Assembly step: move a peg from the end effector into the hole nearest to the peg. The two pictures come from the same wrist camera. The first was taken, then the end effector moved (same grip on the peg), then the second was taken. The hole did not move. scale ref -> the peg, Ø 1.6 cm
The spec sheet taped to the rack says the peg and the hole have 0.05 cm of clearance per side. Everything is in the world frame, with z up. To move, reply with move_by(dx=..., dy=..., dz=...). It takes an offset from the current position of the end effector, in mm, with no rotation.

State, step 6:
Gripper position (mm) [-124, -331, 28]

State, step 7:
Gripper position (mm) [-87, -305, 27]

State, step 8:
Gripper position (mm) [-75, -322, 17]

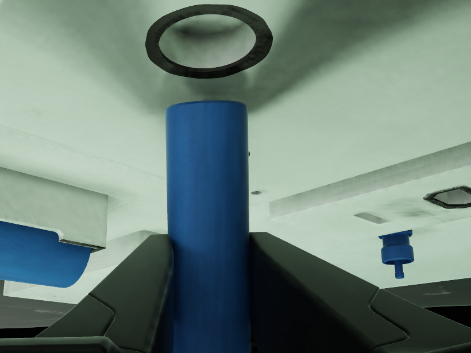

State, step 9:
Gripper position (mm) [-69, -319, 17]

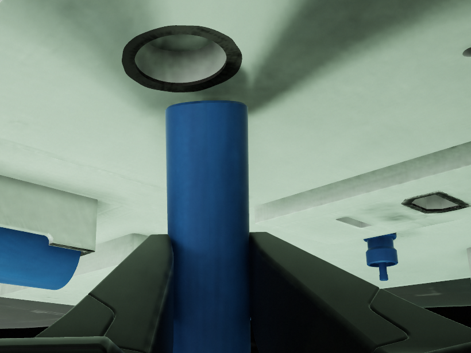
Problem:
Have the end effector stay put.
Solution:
move_by(dx=0, dy=0, dz=0)
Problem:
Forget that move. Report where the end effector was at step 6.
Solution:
[-124, -331, 28]
